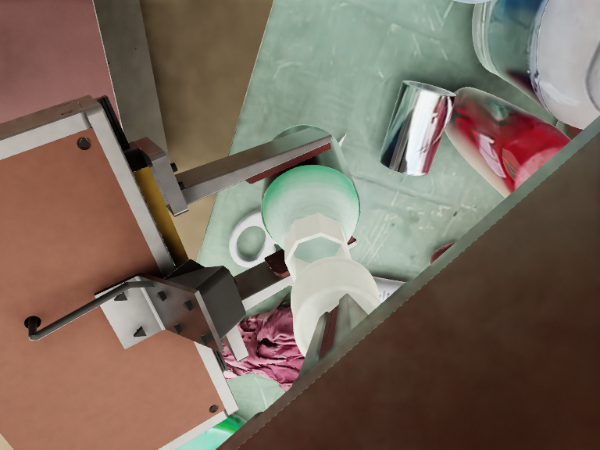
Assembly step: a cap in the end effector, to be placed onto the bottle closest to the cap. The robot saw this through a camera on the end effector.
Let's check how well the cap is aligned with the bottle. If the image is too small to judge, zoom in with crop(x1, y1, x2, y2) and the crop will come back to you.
crop(230, 190, 420, 380)
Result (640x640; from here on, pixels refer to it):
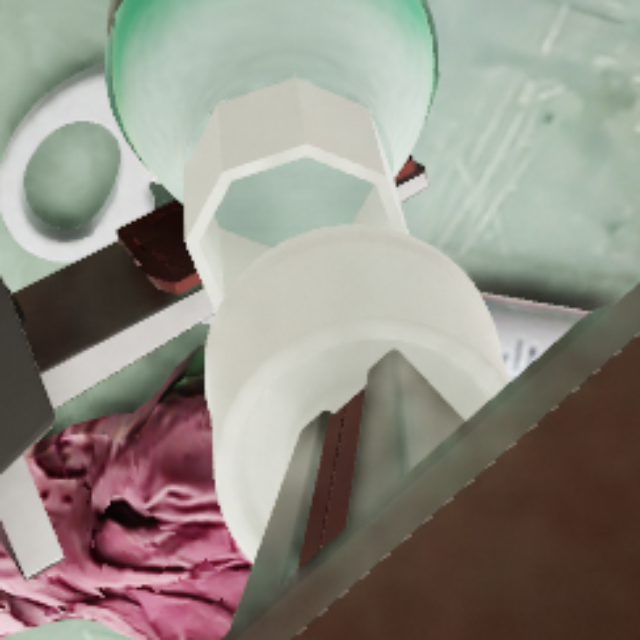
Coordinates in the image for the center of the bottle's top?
(299, 245)
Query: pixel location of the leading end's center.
(350, 360)
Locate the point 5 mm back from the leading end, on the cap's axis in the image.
(354, 378)
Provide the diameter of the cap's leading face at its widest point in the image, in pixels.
292 px
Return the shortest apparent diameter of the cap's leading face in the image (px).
271 px
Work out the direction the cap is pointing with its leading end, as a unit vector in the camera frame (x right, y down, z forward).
[-0.02, -0.24, 0.97]
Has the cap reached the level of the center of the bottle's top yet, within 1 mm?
no
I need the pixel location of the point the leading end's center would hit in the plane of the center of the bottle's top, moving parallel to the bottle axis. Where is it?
(335, 279)
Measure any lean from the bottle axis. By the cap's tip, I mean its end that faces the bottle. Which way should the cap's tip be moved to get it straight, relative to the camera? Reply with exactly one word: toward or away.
toward
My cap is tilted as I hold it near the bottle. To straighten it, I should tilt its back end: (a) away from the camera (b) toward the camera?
a
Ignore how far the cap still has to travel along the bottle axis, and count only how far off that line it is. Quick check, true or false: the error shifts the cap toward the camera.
False
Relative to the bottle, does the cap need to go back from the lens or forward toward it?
Forward toward the lens, 5 mm.
